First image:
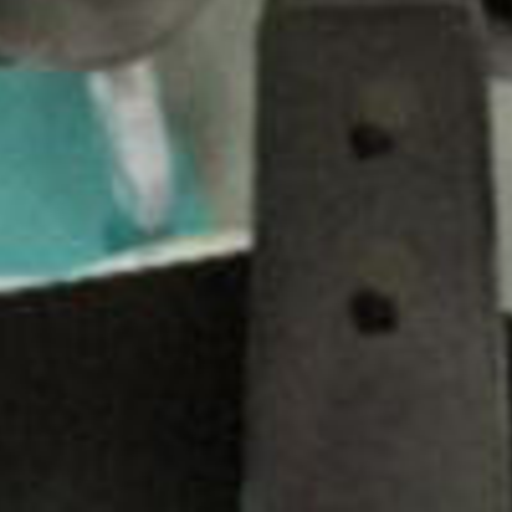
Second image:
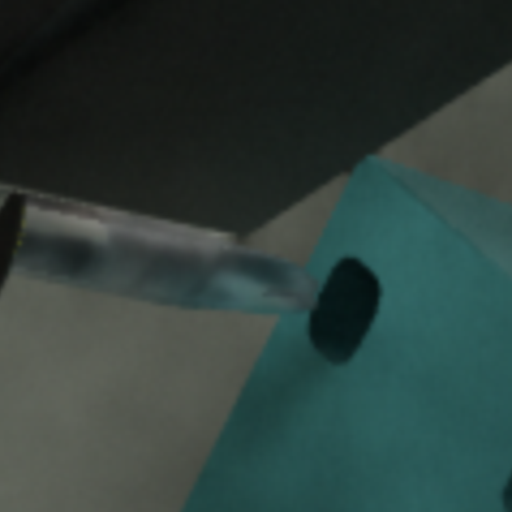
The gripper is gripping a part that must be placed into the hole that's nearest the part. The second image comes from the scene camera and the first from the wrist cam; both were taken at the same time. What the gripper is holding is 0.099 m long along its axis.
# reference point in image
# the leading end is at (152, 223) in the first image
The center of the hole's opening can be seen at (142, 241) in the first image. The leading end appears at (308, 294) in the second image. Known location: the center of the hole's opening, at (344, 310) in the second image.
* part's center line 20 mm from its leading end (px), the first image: (125, 105)
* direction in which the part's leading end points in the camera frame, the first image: [0.13, 0.71, 0.69]
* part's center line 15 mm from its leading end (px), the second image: (169, 263)
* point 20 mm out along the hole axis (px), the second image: (133, 240)
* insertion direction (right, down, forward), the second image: [0.81, 0.29, 0.51]
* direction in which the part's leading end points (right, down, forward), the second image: [0.72, 0.19, 0.67]
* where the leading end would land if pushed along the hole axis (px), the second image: (340, 305)
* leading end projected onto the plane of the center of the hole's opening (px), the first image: (149, 241)

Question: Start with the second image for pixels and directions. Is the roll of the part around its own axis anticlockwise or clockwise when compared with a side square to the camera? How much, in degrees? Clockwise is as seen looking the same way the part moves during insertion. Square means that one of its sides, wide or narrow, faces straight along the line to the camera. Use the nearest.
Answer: 4 deg anticlockwise

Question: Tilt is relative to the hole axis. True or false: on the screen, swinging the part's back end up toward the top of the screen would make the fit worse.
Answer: False

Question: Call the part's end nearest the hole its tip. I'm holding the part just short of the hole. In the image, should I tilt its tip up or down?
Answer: Down

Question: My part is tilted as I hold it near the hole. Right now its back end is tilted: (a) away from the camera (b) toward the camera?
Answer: b

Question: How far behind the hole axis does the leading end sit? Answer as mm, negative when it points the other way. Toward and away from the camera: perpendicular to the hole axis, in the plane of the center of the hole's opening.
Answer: 0.7

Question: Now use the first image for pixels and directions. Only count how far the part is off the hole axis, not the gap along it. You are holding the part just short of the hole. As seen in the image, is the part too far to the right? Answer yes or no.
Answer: Yes
